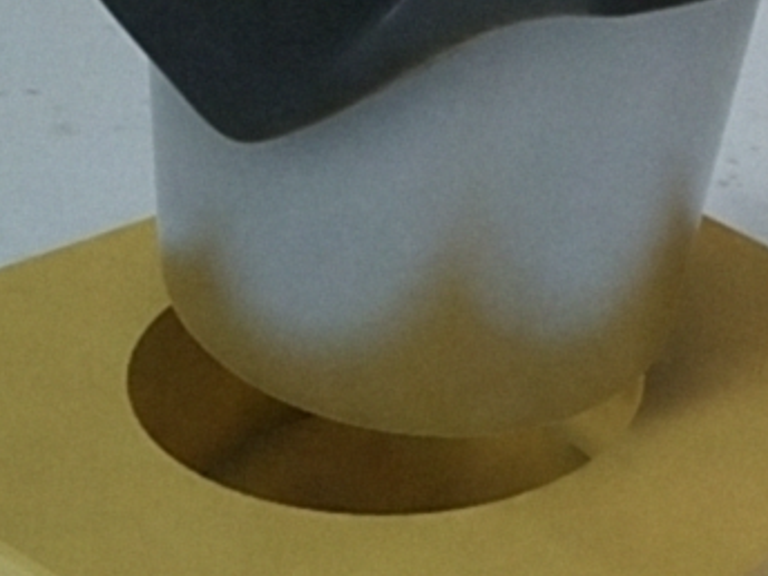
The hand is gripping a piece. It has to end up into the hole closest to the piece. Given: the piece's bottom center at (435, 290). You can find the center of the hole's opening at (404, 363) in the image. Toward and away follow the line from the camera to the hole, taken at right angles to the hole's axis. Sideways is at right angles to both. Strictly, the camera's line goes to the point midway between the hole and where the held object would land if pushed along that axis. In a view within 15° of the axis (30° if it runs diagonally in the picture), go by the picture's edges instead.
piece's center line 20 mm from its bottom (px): (448, 172)
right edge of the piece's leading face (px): (661, 307)
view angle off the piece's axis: 51°
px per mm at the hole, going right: 8.0
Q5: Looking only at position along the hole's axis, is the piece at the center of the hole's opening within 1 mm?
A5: no
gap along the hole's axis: 12.1 mm
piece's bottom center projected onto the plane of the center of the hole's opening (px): (436, 360)
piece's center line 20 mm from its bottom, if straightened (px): (433, 162)
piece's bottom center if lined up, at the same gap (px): (402, 292)
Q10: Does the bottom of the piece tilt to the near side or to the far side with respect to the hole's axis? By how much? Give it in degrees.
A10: 6° to the far side
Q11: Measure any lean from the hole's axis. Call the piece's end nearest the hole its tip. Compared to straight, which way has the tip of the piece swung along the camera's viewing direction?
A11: Away from the camera
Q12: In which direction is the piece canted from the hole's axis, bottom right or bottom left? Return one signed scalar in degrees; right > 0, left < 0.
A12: -5
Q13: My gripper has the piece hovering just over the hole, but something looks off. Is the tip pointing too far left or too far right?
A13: Too far left.
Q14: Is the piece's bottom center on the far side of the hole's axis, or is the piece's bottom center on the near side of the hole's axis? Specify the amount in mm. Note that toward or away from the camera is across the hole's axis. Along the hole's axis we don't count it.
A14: 0.8 mm to the far side
